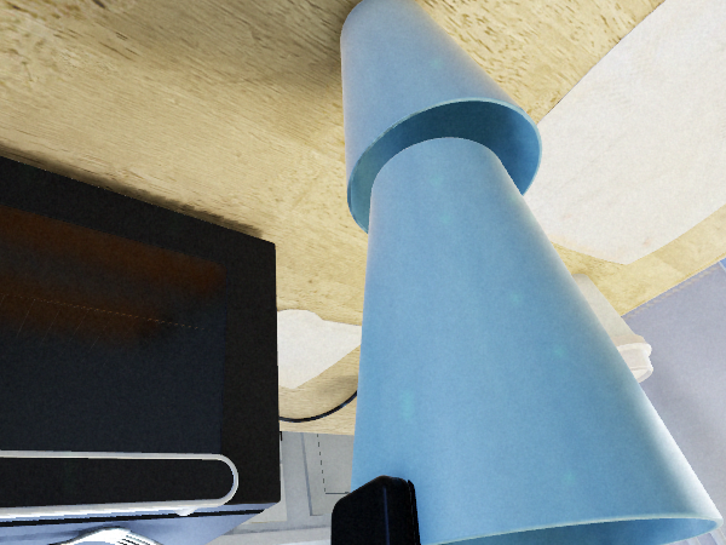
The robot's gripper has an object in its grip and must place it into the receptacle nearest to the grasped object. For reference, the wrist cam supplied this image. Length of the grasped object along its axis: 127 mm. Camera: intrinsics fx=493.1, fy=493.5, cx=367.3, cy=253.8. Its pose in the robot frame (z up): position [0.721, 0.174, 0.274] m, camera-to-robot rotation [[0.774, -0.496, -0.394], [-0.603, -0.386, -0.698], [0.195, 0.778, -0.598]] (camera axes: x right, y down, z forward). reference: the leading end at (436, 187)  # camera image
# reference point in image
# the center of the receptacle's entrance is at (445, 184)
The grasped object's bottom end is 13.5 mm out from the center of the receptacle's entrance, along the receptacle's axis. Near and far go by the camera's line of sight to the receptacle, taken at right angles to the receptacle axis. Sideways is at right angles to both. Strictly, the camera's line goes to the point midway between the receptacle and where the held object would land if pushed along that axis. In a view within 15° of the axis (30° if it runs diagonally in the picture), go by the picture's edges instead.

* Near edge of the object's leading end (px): (417, 140)
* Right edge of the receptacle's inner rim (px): (539, 144)
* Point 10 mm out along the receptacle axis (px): (452, 200)
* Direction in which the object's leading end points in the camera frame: [-0.09, -0.79, 0.61]
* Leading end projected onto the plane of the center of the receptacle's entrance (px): (427, 164)
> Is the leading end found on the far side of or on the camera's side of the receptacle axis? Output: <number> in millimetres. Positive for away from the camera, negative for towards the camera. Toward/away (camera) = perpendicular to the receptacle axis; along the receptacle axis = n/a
-16
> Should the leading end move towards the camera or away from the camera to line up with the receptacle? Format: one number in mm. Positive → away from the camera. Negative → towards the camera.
+16
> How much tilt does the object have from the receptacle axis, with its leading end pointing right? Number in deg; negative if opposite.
+6
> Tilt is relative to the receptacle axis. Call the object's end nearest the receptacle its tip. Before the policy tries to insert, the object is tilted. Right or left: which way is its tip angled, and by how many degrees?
Right, 6 degrees
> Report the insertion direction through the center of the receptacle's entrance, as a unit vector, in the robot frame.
[0.00, 0.00, -1.00]
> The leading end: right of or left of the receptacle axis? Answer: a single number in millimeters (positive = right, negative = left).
-4
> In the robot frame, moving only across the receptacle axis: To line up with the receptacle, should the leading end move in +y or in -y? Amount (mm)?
-y, 16 mm
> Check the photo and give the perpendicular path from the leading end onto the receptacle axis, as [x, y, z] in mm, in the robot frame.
[-0.6, -16.1, 0.0]
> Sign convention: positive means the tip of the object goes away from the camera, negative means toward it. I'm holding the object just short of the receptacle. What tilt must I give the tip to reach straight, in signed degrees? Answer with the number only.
-2
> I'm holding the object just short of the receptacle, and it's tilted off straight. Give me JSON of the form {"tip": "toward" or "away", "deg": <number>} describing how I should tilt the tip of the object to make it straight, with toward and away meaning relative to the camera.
{"tip": "toward", "deg": 2}
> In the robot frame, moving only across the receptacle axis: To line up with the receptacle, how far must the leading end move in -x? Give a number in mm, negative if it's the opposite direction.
+1
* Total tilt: 6°
